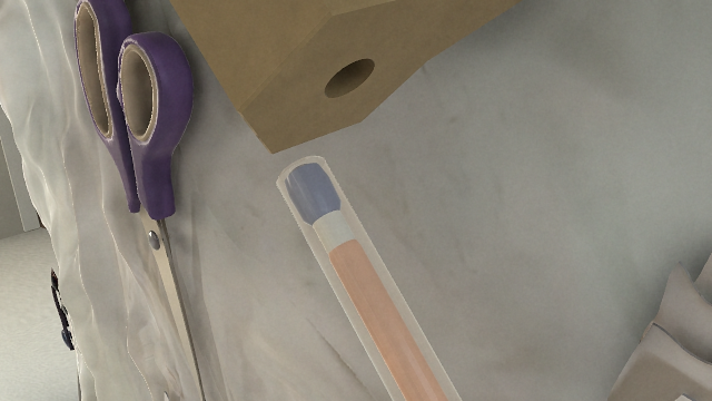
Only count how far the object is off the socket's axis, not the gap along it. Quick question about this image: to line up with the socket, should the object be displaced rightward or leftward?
It should be displaced rightward.
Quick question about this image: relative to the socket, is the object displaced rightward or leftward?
It's displaced leftward.
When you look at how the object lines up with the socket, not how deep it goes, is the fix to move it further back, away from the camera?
Yes
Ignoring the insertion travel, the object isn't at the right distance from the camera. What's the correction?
Move it farther from the camera.
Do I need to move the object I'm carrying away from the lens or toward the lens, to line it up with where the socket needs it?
I need to move it away from the lens.
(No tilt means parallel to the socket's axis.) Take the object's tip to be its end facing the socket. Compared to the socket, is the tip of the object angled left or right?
Right.
